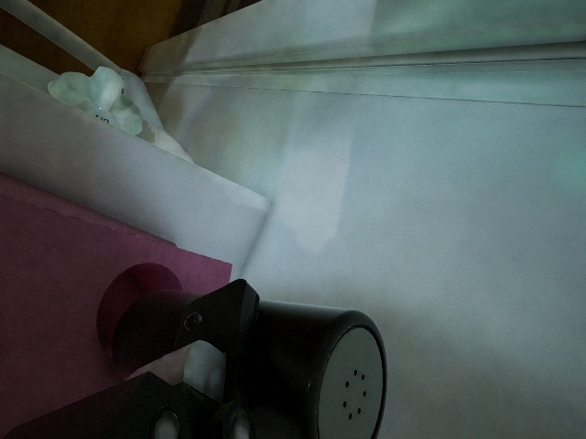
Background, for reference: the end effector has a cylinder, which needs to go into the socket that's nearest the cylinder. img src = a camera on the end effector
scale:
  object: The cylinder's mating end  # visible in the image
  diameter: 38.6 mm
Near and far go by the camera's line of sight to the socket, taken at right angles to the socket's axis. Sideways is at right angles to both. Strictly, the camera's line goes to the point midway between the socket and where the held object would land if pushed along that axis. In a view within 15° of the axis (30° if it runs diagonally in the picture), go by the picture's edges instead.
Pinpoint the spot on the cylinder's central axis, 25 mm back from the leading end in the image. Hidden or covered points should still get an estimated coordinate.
(196, 347)
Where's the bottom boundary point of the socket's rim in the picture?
(128, 364)
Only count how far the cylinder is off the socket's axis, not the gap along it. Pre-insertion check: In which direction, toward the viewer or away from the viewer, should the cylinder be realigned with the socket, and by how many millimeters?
Toward the viewer, 7 mm
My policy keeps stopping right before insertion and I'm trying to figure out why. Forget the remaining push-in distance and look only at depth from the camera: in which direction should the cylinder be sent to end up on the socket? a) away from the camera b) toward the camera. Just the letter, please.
b
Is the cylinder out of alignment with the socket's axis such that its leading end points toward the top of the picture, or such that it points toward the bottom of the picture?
Up
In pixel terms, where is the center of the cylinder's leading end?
(159, 336)
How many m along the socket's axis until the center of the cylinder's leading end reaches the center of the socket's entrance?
0.004 m
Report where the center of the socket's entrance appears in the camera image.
(145, 312)
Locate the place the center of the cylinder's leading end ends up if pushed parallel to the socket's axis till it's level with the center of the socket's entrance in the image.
(152, 334)
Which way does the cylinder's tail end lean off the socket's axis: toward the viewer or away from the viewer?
Toward
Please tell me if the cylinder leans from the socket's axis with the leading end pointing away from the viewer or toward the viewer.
Away
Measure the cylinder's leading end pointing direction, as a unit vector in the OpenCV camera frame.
[-0.77, 0.05, 0.63]
